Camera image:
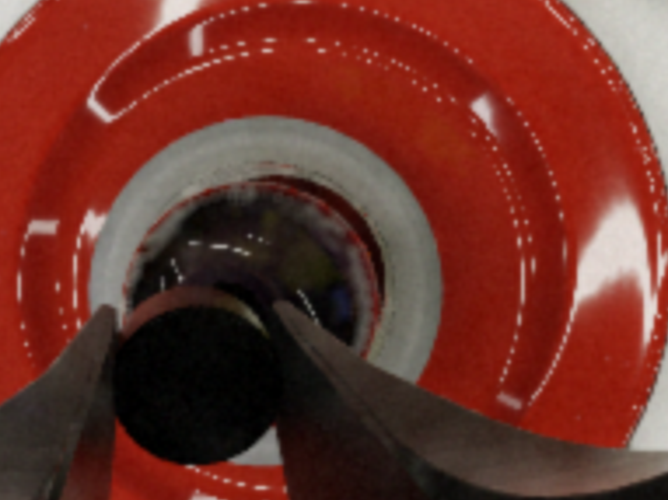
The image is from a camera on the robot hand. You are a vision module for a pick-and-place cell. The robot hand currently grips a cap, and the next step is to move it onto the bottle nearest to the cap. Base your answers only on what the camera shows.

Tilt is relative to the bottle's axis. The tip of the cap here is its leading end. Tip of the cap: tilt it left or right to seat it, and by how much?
Right by 14.0°

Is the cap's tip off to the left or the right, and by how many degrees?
The left, 14.0°

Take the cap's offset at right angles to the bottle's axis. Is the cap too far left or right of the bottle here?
left

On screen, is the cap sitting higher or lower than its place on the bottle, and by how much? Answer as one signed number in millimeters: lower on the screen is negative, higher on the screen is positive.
-5.2 mm

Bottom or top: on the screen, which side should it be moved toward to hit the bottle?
top
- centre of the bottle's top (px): (221, 325)
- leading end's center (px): (191, 358)
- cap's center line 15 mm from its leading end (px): (197, 379)
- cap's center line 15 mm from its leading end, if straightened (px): (173, 371)
